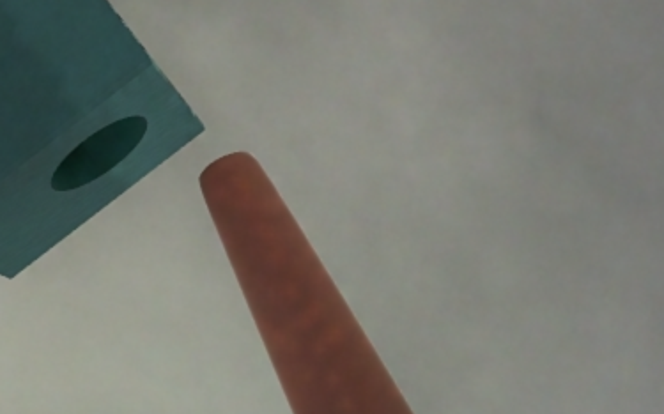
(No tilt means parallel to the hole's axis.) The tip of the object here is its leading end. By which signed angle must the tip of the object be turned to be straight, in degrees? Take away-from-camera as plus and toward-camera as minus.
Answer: -9°

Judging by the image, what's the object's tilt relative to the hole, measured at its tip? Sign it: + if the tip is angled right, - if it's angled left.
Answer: 10°

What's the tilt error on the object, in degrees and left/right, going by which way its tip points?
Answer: 10° right

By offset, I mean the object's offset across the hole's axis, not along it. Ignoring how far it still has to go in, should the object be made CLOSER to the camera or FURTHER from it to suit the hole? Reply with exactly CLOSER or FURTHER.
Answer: CLOSER

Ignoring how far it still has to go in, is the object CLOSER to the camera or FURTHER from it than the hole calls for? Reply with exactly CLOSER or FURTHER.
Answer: FURTHER

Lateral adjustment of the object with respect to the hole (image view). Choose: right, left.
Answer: Left
